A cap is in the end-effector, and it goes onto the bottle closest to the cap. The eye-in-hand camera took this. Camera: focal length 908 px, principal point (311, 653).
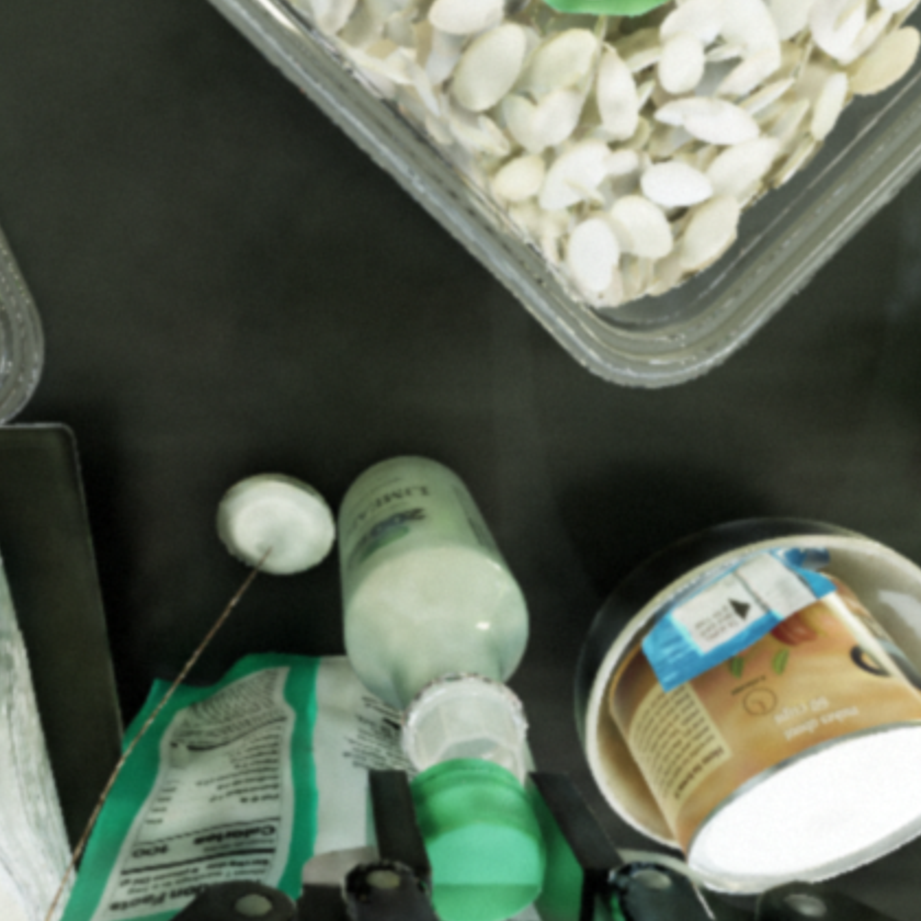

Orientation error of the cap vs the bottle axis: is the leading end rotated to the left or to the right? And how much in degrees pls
0°
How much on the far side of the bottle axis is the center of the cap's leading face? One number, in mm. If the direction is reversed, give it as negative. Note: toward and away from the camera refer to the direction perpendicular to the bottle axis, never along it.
2.3
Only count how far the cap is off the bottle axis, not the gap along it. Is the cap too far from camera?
Yes
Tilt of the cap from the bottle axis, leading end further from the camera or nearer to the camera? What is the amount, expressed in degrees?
Nearer, 1°
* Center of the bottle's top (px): (475, 776)
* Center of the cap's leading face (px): (461, 811)
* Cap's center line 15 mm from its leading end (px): (474, 864)
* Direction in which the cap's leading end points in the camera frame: [-0.01, -0.47, 0.88]
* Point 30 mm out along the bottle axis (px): (503, 878)
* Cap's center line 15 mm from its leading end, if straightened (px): (474, 862)
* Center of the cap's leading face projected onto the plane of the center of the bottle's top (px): (456, 790)
